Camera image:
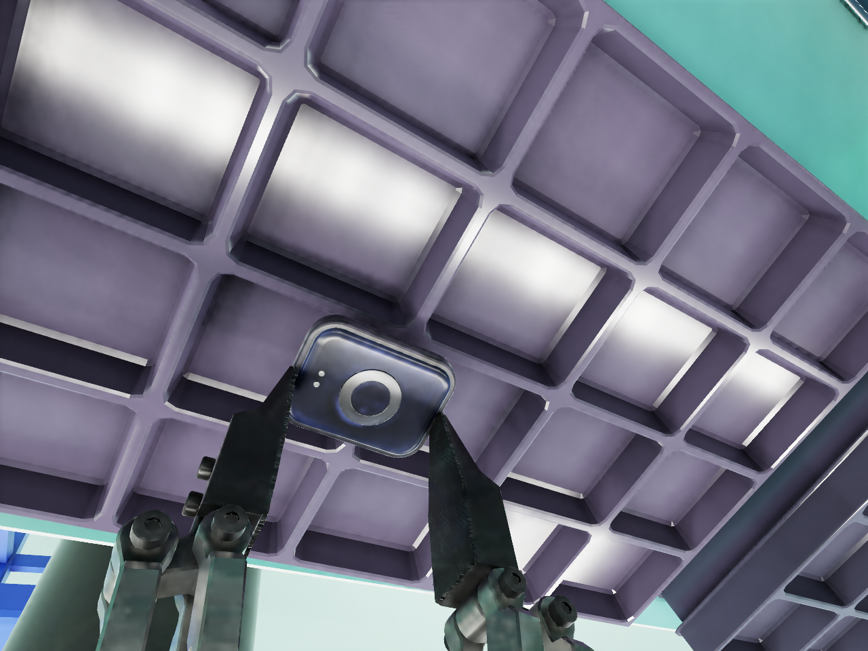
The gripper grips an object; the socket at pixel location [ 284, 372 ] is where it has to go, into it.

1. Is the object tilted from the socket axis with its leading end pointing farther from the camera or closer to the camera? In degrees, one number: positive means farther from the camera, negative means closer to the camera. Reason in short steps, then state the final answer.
If it were straight, the object would be seen about 34° from end-on
It's seen about 27° from end-on
Its tail end leans 34 - 27 = 7° closer to the camera, so its leading end points farther from the camera
Answer: +7
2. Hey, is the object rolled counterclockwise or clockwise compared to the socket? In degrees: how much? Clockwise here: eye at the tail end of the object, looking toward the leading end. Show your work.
Across its leading end, its midline runs from (295, 356) to (434, 408)
Matched to the socket, that would run from (296, 355) to (434, 408)
So it's rolled about 1° counterclockwise
Answer: 1° counterclockwise
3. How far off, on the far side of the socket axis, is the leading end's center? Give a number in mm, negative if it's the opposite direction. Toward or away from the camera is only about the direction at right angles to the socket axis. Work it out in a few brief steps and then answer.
Leading end at (368, 383), socket at (284, 372)
Gap along the axis ≈ 17.0 mm
Pushed straight in, it lands at (363, 358)
Its miss has a component of 9.5 px closer to the camera
Scale that way ≈ 2.38 px/mm
Offset = 9.5 / 2.38 = 4.0 mm
Answer: -4.0
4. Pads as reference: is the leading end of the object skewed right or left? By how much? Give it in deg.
0°
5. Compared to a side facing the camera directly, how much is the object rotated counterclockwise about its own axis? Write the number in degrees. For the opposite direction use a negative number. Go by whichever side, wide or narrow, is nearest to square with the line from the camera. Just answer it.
-33
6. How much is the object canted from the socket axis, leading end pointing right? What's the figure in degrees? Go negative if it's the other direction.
+2
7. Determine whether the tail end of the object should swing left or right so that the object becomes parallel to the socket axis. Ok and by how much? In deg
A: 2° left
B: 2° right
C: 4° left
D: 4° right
B
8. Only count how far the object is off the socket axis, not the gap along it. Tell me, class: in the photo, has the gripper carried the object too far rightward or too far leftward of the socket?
It has carried it too far rightward.
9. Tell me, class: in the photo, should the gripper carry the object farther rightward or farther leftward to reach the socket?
It should carry it farther leftward.
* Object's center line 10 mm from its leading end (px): (370, 397)
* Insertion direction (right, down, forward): [-0.21, -0.45, 0.87]
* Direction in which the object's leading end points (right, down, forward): [-0.18, -0.35, 0.92]
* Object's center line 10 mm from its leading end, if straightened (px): (371, 400)
